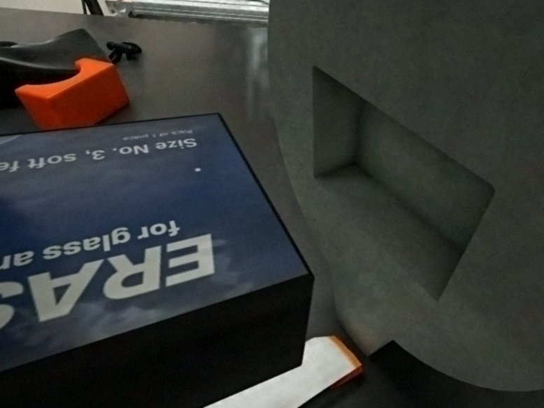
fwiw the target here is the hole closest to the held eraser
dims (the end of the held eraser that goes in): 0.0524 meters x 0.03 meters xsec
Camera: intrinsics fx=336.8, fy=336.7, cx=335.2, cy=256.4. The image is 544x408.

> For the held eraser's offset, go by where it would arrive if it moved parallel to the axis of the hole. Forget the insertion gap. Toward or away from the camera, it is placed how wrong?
Too far away from the camera

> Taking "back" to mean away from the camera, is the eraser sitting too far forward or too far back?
too far back

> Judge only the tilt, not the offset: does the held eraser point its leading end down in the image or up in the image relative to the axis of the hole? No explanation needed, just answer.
Down

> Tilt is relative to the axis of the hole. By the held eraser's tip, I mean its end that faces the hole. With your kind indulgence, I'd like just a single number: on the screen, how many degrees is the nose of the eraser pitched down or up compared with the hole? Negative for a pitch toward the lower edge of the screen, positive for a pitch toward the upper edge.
-9.5°

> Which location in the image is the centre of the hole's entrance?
(374, 181)

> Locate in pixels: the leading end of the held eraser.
(260, 231)

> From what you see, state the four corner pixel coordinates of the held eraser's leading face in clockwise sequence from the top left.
(220, 109), (317, 276), (304, 367), (232, 210)

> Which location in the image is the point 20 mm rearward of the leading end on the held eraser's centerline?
(159, 255)

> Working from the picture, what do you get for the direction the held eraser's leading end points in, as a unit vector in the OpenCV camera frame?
[0.88, -0.26, 0.40]

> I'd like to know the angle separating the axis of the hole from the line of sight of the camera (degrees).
56.8

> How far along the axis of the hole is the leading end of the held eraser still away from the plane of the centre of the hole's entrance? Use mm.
31.1 mm

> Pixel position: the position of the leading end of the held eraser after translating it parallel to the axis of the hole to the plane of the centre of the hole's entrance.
(372, 184)

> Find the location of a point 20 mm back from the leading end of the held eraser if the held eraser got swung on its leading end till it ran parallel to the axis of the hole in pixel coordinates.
(166, 271)
